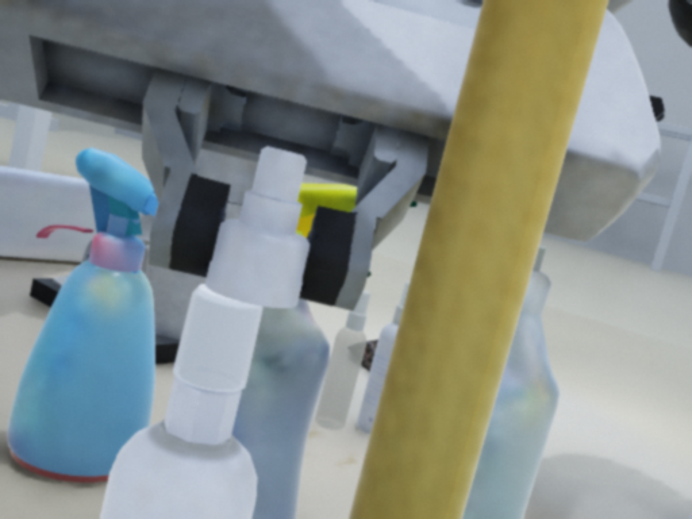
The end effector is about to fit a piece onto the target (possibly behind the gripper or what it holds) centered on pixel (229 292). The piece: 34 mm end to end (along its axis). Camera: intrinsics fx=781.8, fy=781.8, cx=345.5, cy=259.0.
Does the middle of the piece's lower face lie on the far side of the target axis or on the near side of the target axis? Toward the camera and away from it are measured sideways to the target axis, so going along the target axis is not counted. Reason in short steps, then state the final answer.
Leading end at (251, 293), target at (229, 292)
Gap along the axis ≈ 2.7 mm
Pushed straight on, it lands at (248, 304)
Its miss has a component of 7.6 px to the near side
Scale that way ≈ 0.92 px/mm
Offset = 7.6 / 0.92 = 8.3 mm
=> Near side
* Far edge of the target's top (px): (231, 286)
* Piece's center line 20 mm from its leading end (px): (271, 210)
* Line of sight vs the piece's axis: 78 deg
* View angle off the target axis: 78 deg
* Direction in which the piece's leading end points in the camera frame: [-0.24, 0.96, 0.14]
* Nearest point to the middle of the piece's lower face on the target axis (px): (232, 282)
